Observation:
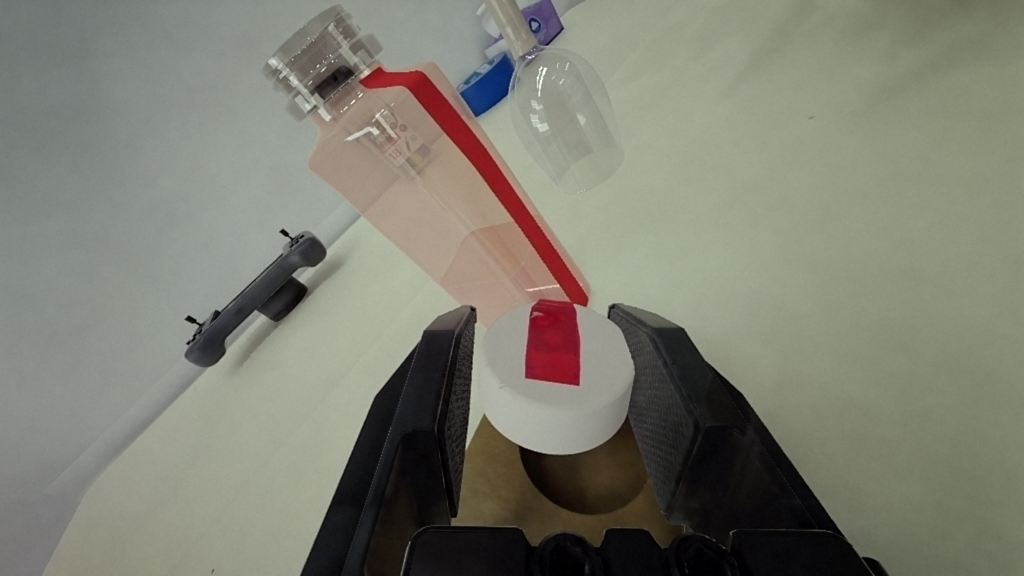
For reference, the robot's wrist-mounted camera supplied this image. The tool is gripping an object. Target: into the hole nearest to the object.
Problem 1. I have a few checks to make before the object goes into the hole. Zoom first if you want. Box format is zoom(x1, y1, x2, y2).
zoom(430, 270, 720, 560)
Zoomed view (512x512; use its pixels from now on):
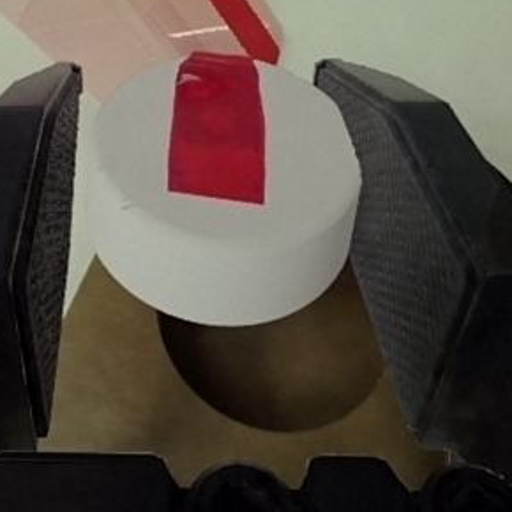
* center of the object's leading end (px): (216, 201)
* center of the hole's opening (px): (272, 297)
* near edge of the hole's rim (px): (269, 431)
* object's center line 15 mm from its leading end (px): (225, 130)
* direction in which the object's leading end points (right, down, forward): [-0.01, 0.81, 0.58]
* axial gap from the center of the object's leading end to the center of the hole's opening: 26.9 mm
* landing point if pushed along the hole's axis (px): (218, 275)
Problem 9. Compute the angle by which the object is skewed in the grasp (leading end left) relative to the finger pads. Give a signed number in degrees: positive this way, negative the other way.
1
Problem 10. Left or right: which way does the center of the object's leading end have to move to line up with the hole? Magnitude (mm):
right, 9.8 mm
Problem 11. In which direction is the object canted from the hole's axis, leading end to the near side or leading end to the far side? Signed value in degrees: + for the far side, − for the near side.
-12
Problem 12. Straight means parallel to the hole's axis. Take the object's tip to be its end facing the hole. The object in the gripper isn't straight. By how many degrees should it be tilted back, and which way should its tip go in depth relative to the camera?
12°, tip away from the camera
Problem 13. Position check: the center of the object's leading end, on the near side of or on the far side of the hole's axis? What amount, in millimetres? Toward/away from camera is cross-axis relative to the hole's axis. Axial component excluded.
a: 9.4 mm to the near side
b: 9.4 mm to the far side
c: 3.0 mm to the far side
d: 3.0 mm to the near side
c
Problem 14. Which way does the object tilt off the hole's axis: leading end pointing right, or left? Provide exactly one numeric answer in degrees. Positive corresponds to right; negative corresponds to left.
-4
